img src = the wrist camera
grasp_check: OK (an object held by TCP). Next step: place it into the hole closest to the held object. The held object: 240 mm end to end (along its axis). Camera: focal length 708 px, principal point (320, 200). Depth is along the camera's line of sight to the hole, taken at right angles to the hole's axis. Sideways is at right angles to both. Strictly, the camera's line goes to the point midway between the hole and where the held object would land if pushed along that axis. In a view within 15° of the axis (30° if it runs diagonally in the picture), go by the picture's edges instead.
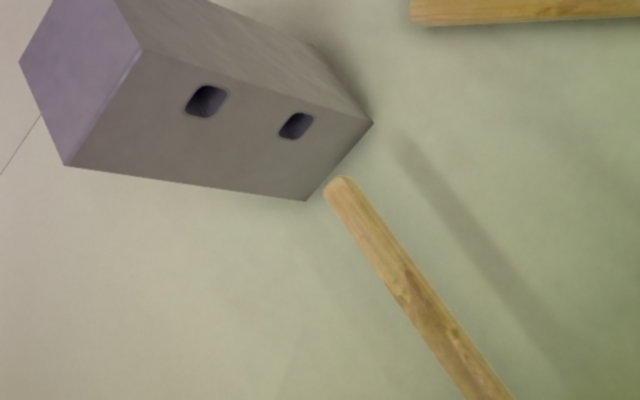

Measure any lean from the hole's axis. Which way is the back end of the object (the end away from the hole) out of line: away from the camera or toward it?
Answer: Away from the camera
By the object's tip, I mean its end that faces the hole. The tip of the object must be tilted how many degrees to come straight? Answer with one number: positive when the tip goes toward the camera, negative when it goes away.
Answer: -2°
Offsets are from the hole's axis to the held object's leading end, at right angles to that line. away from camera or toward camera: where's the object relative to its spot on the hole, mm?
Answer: toward camera, 8.0 mm
